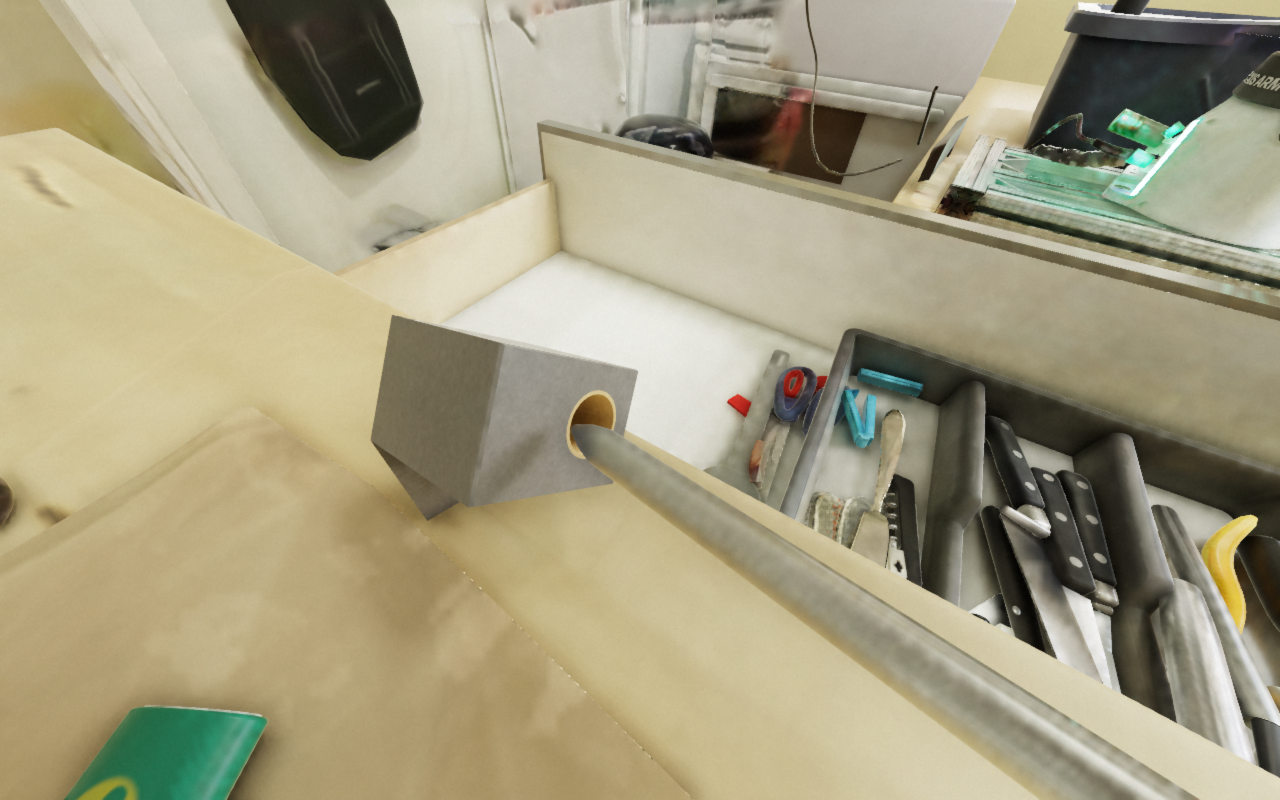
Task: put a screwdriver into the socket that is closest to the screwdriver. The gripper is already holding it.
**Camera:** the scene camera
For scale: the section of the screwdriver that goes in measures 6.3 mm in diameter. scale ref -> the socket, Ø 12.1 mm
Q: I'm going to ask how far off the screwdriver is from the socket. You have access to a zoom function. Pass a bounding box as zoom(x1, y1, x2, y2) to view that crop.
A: zoom(370, 320, 680, 630)
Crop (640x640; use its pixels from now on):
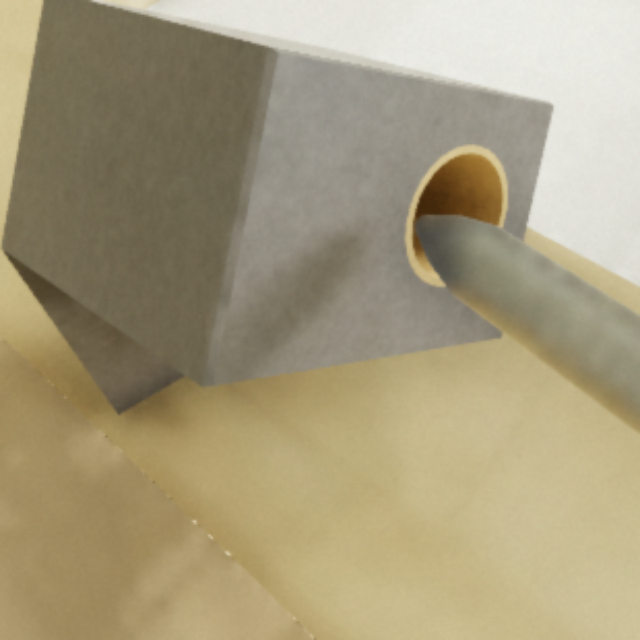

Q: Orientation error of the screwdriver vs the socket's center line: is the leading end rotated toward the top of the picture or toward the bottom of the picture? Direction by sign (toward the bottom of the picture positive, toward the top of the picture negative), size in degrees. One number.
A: -9

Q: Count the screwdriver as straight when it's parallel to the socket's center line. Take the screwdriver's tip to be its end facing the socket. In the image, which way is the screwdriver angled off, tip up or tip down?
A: Tip up

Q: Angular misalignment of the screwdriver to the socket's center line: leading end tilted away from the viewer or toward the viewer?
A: away

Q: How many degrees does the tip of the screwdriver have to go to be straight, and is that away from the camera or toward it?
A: 5°, toward the camera

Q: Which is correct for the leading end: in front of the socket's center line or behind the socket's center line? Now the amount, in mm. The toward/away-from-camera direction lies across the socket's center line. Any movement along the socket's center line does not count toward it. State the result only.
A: 10 mm in front

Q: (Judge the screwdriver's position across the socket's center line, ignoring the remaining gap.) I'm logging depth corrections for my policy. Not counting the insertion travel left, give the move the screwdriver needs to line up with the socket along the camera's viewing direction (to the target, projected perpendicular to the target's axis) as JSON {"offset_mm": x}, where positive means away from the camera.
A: {"offset_mm": 10}
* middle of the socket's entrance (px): (459, 216)
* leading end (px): (422, 223)
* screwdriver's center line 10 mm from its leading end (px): (500, 276)
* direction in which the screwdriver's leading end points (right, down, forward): [-0.68, -0.35, 0.65]
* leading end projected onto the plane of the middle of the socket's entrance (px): (383, 208)
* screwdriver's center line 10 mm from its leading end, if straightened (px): (515, 259)
